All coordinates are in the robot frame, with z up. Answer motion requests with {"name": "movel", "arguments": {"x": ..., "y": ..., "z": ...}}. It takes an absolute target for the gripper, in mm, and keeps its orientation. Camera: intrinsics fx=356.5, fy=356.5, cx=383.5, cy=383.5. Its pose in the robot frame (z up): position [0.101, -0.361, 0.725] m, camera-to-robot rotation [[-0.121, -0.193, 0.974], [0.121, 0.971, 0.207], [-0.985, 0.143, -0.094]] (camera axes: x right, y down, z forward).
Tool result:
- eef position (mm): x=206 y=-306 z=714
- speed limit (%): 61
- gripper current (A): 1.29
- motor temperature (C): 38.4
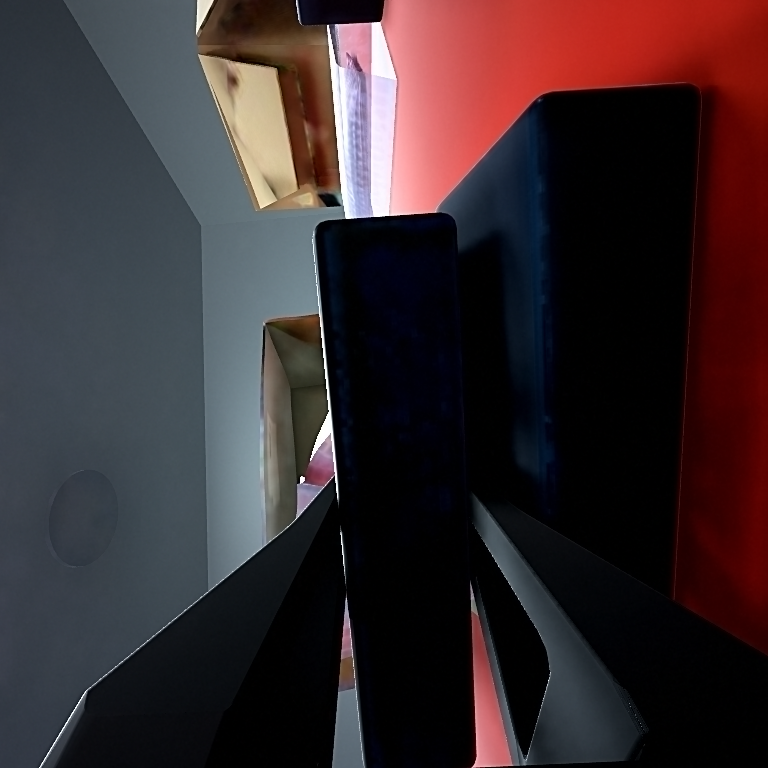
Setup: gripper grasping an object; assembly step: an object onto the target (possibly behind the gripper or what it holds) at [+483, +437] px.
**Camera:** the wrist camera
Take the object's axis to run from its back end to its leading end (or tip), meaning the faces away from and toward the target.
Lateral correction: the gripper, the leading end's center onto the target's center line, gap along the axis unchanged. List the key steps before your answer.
Now at x=206 y=-306 z=714
Move by x=-13 y=-16 z=0
x: 206 - 13 = 193
y: -306 - 16 = -322
z: 714 + 0 = 714
Final answer: {"name": "movel", "arguments": {"x": 193, "y": -322, "z": 714}}
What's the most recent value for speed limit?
61%
